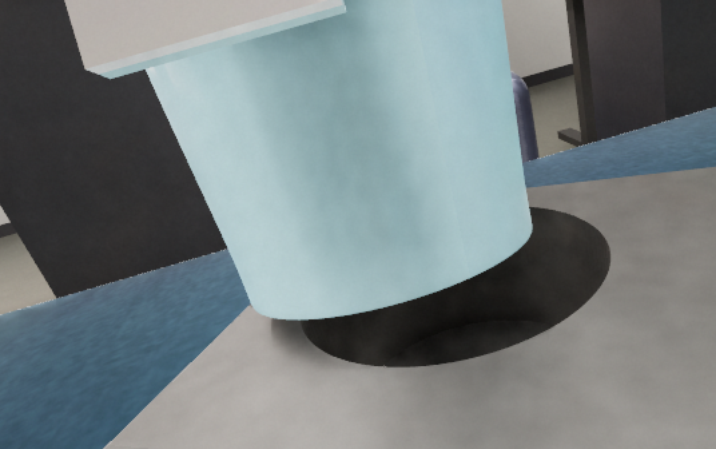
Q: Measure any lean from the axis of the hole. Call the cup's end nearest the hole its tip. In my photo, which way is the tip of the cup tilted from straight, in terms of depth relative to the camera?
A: Toward the camera
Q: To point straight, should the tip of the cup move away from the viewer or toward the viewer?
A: away
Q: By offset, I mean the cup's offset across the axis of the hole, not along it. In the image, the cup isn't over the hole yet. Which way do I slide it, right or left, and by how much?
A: Right, 12.5 mm
